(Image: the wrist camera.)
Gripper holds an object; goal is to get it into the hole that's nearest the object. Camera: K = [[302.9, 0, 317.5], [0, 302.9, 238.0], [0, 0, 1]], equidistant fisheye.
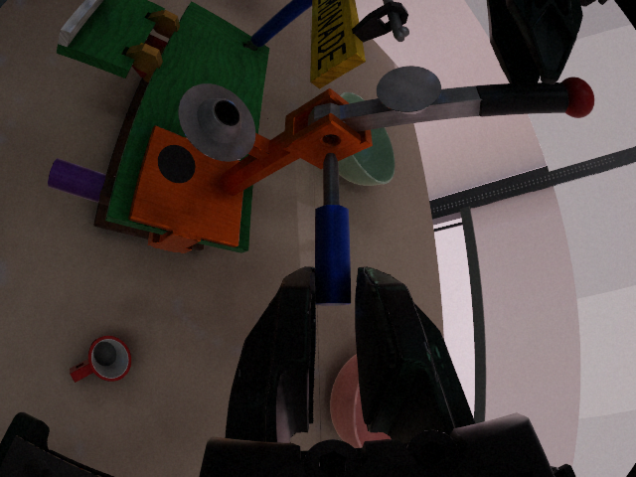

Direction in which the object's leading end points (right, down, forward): [0.00, -0.96, 0.29]
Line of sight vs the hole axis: 55°
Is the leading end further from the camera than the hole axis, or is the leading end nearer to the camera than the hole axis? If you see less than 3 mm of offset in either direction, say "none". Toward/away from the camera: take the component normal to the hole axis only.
Further
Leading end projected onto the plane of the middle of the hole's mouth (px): (330, 147)
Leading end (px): (330, 154)
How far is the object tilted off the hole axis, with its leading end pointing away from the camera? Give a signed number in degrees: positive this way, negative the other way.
0
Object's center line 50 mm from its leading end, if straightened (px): (332, 280)
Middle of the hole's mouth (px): (330, 140)
